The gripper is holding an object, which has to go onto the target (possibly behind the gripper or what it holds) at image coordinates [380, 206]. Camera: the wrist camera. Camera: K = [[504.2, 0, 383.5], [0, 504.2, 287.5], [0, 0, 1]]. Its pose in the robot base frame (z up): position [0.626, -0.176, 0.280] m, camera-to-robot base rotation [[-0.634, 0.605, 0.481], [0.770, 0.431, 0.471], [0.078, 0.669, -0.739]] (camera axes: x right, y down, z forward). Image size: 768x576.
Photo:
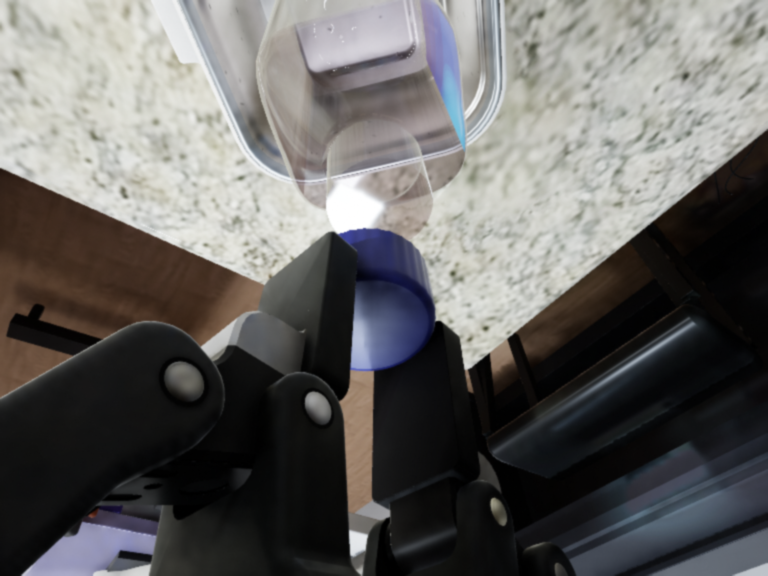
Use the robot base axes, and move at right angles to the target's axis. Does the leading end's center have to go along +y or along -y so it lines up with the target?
-y
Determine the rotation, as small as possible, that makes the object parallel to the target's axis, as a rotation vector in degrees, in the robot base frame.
[-3, 3, 0]
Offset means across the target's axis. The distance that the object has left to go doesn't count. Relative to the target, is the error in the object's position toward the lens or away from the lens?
Away from the lens
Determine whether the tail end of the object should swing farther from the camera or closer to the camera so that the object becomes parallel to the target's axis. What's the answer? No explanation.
Farther
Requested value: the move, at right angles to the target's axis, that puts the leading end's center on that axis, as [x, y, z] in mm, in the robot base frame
[-14.7, -6.6, 0.0]
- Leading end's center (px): (366, 282)
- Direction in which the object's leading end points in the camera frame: [-0.08, -0.61, 0.79]
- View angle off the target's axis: 33 deg
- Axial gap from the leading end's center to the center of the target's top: 9.6 mm
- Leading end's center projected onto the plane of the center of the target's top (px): (364, 257)
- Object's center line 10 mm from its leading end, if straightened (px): (368, 310)
